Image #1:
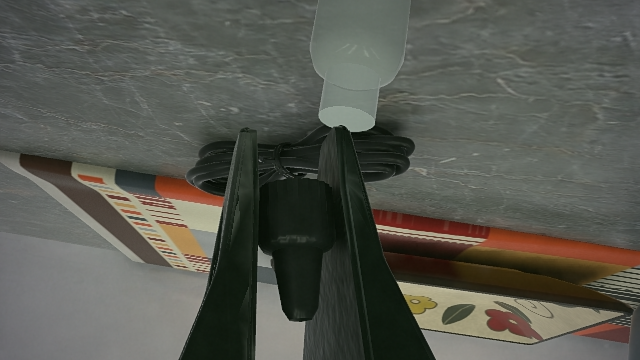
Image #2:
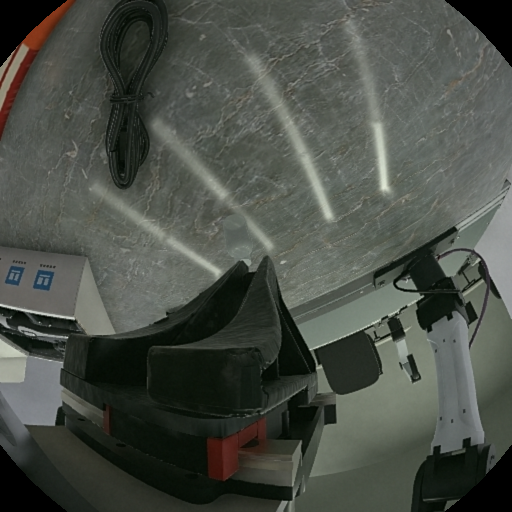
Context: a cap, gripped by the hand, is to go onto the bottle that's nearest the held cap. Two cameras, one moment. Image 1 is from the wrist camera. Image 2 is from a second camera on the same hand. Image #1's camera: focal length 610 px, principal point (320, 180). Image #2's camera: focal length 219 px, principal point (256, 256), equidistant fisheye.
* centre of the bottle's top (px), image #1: (346, 119)
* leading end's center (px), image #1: (294, 191)
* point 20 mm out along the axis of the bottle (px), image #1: (332, 212)
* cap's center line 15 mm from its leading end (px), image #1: (298, 264)
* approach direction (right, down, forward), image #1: [0.15, -0.93, 0.33]
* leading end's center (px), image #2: (254, 276)
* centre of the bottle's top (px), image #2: (243, 263)
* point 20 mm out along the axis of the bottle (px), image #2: (248, 288)
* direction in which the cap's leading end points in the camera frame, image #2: [-0.05, -0.88, 0.47]
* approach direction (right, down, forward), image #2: [-0.21, -0.79, 0.58]
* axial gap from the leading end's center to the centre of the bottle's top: 16 mm
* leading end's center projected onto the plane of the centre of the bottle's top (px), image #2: (250, 256)
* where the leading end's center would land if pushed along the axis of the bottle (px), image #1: (306, 120)
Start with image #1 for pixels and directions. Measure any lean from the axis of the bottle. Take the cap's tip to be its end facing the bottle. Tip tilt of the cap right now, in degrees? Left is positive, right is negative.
+12°
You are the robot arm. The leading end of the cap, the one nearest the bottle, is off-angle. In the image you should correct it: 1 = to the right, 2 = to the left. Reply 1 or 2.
1
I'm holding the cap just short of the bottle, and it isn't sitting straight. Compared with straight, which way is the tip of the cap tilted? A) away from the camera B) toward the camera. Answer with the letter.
A
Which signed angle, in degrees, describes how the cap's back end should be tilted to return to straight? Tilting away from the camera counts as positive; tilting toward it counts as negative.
+2°
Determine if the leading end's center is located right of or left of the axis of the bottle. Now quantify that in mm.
8 mm left
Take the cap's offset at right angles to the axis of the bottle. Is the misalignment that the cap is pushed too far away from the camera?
Yes
